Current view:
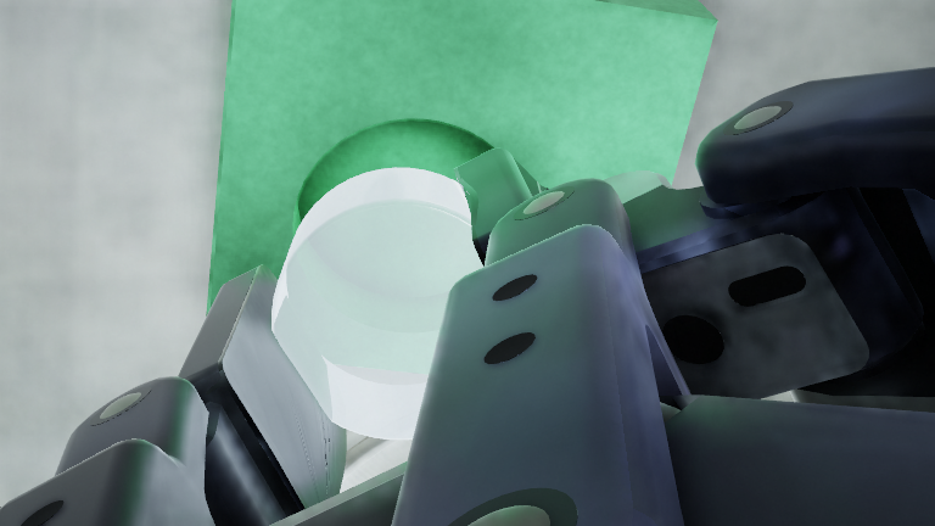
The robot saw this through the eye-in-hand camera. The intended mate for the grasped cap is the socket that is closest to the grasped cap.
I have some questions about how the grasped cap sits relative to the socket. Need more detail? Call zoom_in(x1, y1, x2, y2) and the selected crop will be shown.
zoom_in(150, 0, 630, 480)
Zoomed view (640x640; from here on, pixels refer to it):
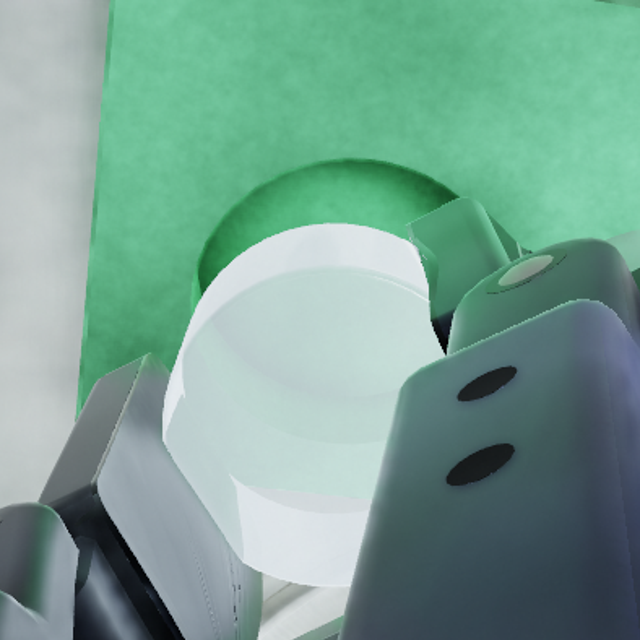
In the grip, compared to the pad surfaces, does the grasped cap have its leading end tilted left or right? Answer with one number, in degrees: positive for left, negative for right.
0
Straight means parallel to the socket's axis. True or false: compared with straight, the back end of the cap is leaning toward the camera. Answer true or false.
true
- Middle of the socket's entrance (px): (350,308)
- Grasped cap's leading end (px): (335,372)
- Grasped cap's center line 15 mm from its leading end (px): (334,423)
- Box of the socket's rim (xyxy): [190, 158, 507, 444]
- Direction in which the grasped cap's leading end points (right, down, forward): [-0.06, -0.28, 0.96]
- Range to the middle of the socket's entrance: 15.9 cm
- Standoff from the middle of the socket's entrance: 14.6 mm
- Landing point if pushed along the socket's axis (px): (332,307)
